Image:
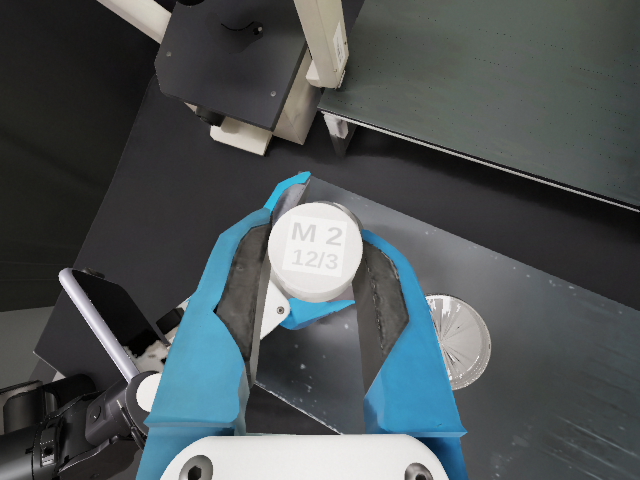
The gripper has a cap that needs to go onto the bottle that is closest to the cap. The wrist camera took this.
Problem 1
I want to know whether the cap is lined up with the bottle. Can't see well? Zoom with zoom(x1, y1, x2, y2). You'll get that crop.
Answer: zoom(210, 160, 400, 350)
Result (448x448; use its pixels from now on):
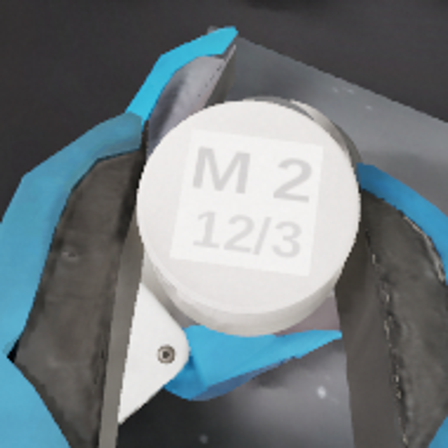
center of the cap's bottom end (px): (248, 237)
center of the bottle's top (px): (261, 161)
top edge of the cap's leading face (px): (248, 146)
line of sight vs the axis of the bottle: 12°
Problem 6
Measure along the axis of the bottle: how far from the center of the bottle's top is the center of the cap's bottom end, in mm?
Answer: Hard to tell from nearly end-on: about 27 to 46 mm. A look from the side would help.
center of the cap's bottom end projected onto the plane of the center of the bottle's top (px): (271, 240)
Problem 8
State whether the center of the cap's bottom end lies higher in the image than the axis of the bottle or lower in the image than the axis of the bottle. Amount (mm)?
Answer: 20.7 mm lower
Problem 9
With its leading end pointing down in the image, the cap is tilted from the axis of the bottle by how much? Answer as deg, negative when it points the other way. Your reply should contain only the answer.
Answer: 13
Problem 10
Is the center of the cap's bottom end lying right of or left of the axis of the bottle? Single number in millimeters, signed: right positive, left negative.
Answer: 2.6
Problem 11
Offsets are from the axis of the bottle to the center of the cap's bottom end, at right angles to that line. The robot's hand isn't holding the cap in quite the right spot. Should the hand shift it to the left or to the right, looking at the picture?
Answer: It should shift it to the left.
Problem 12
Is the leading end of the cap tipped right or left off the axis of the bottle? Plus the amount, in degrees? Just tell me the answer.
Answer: 10° left
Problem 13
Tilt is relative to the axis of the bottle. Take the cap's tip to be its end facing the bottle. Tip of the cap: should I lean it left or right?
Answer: Right.
